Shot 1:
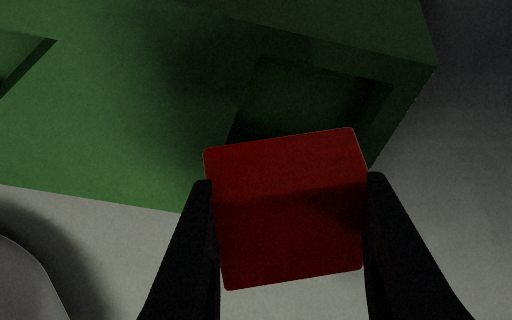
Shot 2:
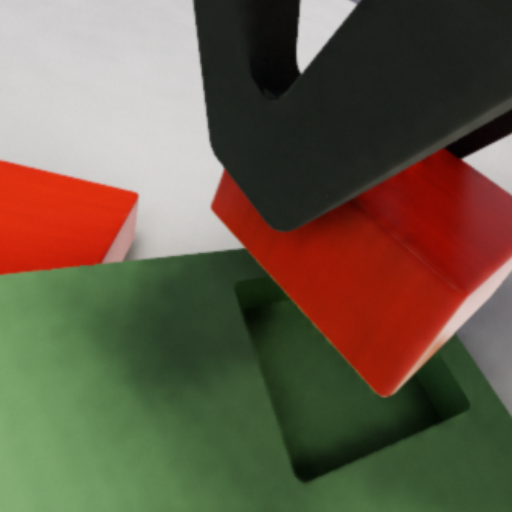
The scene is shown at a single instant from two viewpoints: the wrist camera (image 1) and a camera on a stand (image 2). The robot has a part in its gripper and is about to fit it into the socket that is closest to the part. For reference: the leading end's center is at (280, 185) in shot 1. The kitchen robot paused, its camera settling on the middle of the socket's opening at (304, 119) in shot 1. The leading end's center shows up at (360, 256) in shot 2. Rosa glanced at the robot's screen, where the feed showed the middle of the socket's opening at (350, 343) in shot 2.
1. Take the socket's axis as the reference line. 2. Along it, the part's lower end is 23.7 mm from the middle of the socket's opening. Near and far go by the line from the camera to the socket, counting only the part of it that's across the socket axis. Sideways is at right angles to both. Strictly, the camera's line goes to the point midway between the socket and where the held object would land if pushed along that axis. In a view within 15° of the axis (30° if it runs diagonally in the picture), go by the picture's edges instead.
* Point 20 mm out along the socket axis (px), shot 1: (309, 180)
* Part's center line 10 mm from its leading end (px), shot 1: (288, 220)
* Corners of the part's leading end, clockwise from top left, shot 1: (201, 146), (353, 124), (346, 217), (217, 237)
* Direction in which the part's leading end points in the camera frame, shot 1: [-0.15, -0.72, 0.68]
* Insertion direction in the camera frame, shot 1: [-0.01, -0.75, 0.66]
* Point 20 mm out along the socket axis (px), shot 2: (394, 270)
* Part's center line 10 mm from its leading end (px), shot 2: (393, 201)
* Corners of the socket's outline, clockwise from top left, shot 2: (231, 282), (380, 259), (473, 408), (298, 486)
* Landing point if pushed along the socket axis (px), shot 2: (311, 348)
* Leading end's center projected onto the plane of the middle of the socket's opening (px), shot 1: (277, 111)

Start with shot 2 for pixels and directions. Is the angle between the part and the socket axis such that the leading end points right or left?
Left

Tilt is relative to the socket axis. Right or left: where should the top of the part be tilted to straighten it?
left

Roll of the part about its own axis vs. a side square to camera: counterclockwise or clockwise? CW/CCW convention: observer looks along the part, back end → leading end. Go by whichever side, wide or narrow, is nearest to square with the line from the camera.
Clockwise

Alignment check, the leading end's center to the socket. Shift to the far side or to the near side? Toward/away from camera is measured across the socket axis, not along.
Far side

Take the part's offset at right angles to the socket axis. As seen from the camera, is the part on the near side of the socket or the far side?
near

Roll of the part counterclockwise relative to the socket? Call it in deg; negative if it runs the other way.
20

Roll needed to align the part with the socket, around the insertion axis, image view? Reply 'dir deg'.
cw 20

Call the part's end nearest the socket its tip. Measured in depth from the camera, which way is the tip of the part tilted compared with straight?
Toward the camera

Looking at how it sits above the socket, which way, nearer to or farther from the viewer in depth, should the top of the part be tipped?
Toward the viewer

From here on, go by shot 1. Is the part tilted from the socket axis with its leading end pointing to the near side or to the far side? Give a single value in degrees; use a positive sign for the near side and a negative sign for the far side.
-1
